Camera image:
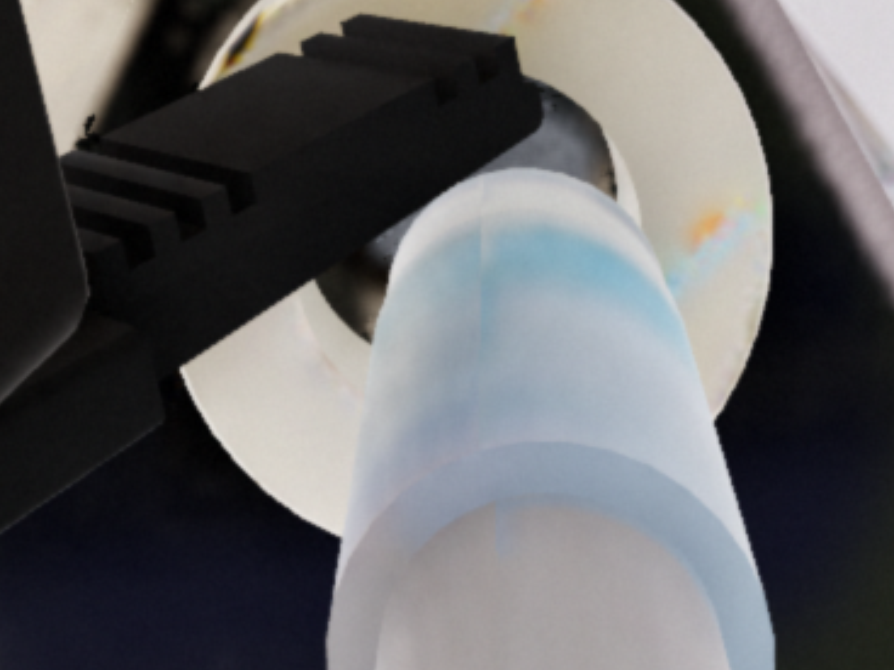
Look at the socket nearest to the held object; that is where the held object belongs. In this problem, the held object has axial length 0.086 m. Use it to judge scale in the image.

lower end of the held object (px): (526, 306)
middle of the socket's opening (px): (467, 246)
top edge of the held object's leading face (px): (527, 166)
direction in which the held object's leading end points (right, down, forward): [-0.01, -0.07, 1.00]
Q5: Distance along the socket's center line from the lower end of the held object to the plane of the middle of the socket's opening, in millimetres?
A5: Unclear from nearly end-on: about 0 to 13 mm. A look from the side would help.
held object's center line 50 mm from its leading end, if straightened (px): (602, 539)
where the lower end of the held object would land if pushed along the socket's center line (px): (524, 297)
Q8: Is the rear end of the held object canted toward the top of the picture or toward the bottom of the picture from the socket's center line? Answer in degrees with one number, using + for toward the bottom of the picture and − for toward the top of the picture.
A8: 1
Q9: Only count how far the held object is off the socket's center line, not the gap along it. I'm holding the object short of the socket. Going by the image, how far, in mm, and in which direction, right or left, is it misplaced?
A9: 4.3 mm, right
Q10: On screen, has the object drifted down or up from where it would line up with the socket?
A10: Down
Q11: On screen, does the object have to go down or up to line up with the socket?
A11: Up
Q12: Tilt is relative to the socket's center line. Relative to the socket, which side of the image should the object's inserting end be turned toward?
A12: Left
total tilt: 4°
